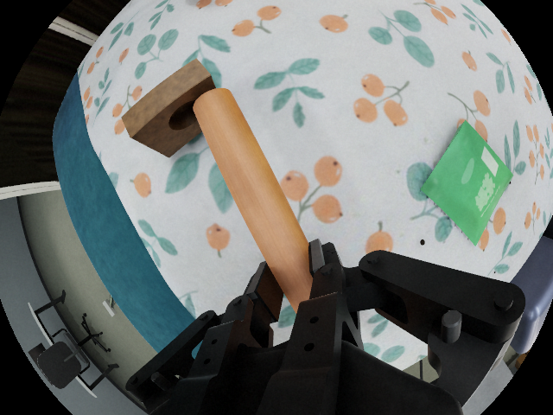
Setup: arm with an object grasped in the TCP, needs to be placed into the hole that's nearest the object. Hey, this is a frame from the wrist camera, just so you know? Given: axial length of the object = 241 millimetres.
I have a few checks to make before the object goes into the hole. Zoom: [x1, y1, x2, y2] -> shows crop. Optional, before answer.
[120, 0, 370, 250]
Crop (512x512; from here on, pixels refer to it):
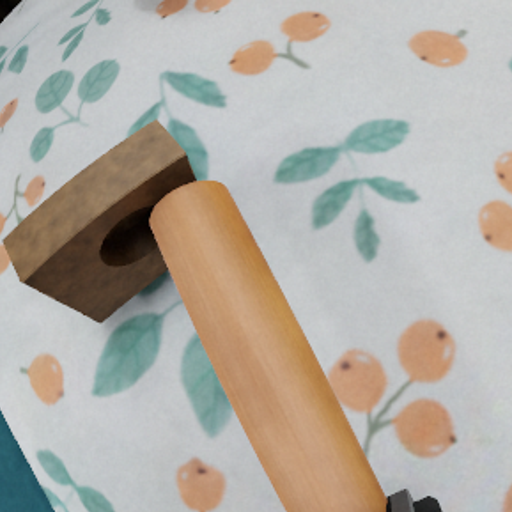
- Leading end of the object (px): (188, 205)
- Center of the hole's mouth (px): (137, 237)
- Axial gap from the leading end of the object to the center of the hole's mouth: 4.8 mm
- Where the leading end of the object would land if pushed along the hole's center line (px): (181, 196)
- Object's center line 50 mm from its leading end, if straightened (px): (280, 326)
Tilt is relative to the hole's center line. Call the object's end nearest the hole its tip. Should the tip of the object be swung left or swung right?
It should be swung left.
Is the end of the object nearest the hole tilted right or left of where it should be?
right
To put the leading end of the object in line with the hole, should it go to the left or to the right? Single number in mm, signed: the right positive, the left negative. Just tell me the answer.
-18.8
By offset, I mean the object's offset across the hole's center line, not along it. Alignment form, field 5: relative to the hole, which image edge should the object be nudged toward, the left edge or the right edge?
Left edge
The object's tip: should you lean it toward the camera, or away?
away
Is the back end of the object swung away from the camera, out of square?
Yes
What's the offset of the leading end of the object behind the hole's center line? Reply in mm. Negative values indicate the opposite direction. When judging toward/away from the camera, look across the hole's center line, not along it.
-3.9
